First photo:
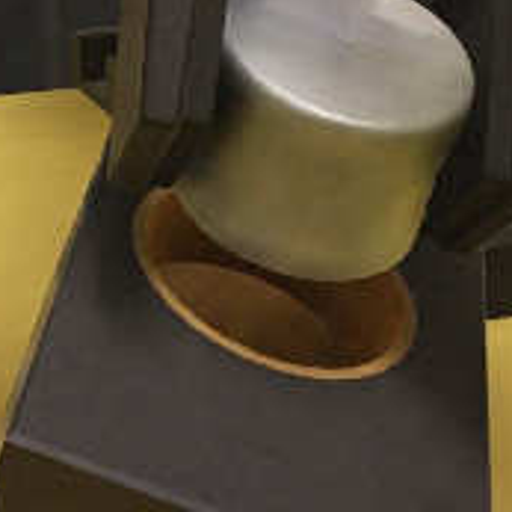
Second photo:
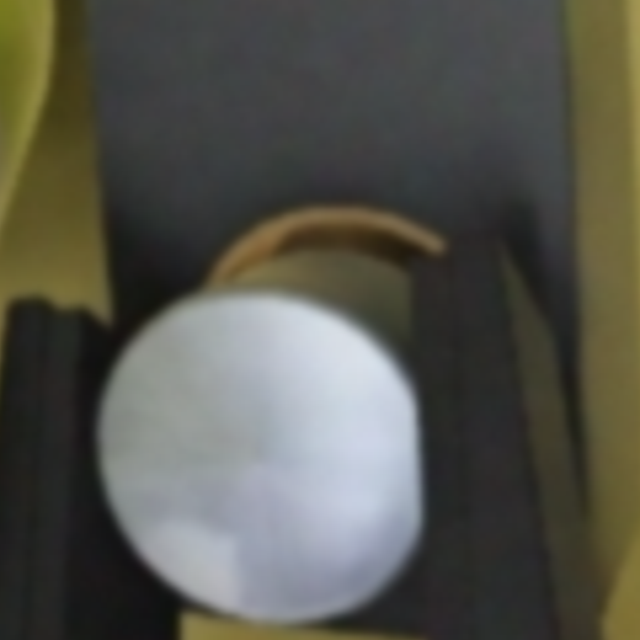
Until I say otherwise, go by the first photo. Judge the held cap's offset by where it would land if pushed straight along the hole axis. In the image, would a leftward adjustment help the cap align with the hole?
No

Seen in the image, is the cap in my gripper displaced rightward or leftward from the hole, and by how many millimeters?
Leftward, 2 mm

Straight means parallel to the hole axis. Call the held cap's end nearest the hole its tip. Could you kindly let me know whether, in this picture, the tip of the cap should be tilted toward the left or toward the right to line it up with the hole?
The tip should be tilted toward the left.

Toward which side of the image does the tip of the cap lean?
Right

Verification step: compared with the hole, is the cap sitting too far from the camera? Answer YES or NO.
NO

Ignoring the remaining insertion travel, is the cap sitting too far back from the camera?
No.

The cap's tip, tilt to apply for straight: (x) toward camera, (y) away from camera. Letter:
x

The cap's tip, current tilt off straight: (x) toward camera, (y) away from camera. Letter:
y

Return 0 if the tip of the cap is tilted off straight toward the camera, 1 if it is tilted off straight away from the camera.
1
